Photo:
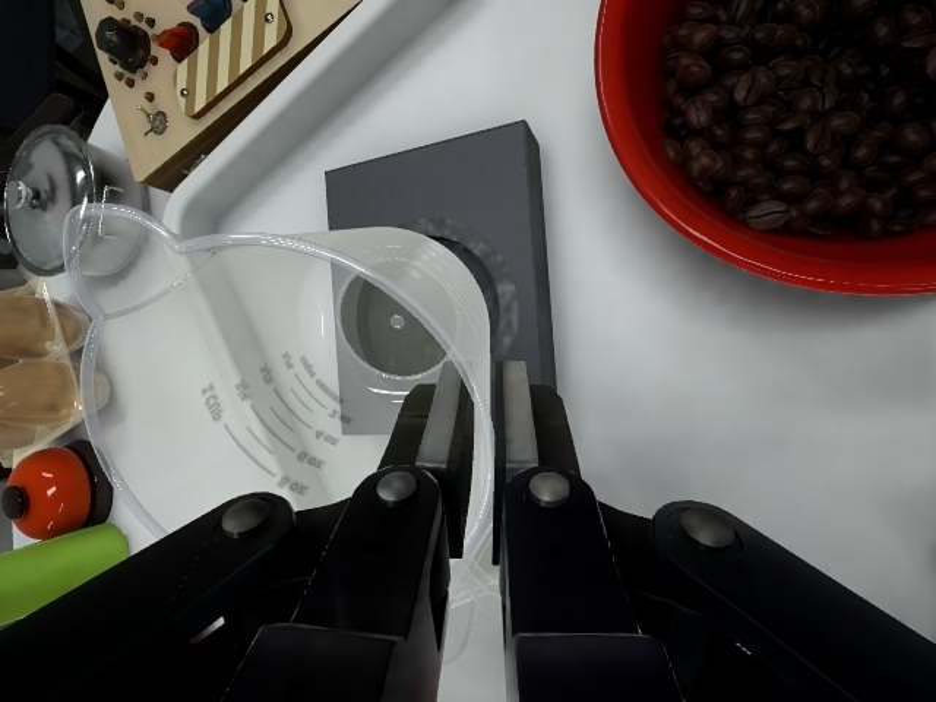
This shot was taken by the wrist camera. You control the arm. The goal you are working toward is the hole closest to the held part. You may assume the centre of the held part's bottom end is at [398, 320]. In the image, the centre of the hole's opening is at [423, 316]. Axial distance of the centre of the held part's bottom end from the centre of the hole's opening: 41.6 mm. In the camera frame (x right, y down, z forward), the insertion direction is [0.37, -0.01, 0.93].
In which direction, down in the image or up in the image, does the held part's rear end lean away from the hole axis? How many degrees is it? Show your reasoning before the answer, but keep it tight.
Leading end at [398, 320]
50 mm back along its center line: [348, 377]
If it were straight, that would be at [301, 311]
The difference has a component of 59.9 px down in the image
At about 3.8 px/mm, that's 59.9 / 3.8 = 15.8 mm
Its rear end leans asin(15.8 / 50) = 18° that way, so its leading end points up in the image
Final answer: down, 18°
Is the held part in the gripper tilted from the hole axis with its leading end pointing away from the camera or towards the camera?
away
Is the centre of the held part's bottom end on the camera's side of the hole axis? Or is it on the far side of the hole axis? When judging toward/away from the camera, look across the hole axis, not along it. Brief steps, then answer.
Leading end at [398, 320], hole at [423, 316]
Gap along the axis ≈ 41.6 mm
Pushed straight in, it lands at [445, 325]
Its miss has a component of 22.5 px towards the camera
Scale that way ≈ 2.0 px/mm
Offset = 22.5 / 2.0 = 11.2 mm
Final answer: camera's side
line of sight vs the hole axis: 27°
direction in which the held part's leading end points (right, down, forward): [0.12, -0.36, 0.93]
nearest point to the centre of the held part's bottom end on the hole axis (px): [372, 310]
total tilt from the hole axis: 24°
